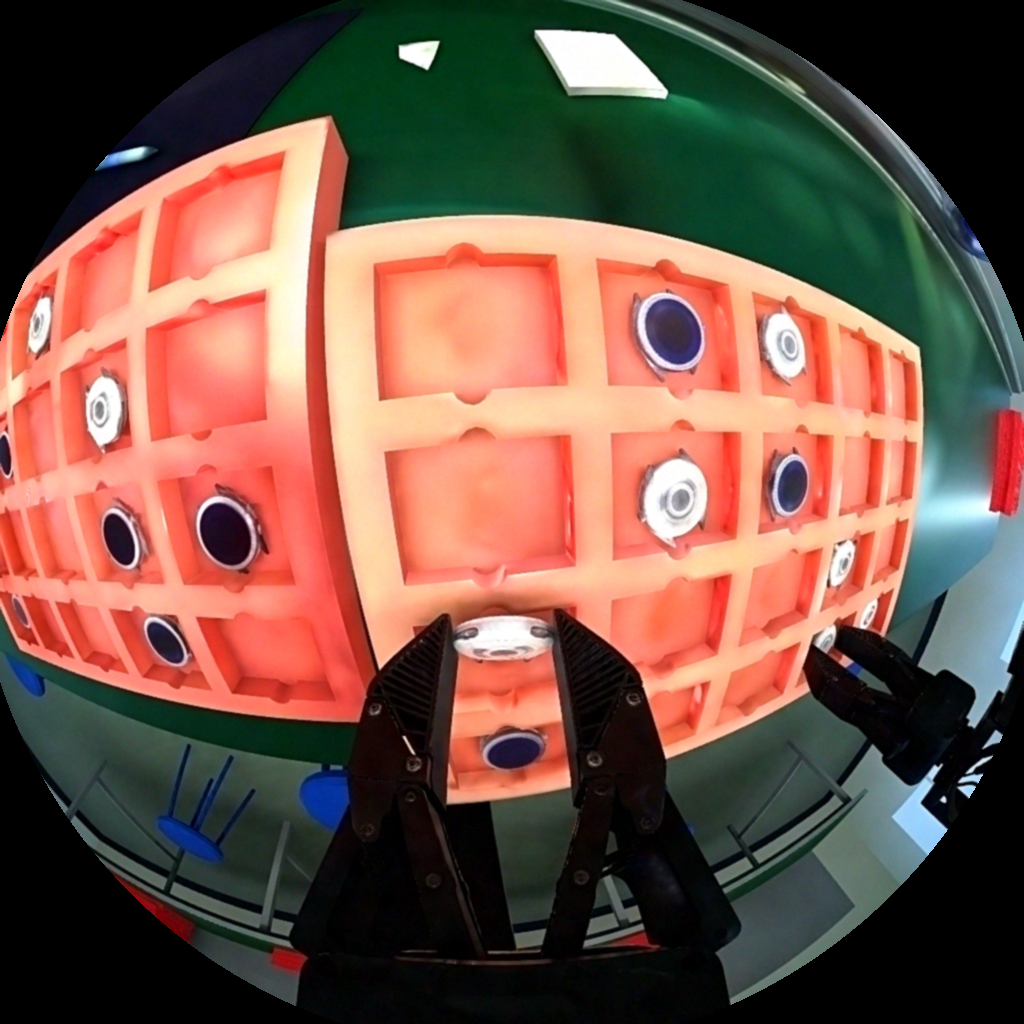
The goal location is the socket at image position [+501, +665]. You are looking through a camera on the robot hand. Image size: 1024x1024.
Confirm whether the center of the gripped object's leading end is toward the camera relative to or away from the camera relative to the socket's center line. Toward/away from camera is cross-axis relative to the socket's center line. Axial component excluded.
toward
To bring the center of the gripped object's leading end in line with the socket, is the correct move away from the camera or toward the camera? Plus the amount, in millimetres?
away, 33.5 mm
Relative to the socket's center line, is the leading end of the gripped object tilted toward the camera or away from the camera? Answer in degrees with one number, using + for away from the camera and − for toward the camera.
-38.0
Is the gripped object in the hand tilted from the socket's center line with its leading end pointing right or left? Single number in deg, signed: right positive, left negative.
+11.2
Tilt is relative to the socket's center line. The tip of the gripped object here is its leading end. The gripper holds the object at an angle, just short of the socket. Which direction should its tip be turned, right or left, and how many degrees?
Left, 11.2 degrees
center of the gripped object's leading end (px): (503, 629)
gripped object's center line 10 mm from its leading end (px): (503, 652)
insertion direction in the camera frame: [-0.16, -0.25, 0.95]
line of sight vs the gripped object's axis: 71.7°
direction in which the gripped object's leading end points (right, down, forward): [-0.04, -0.80, 0.59]
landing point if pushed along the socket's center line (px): (497, 609)
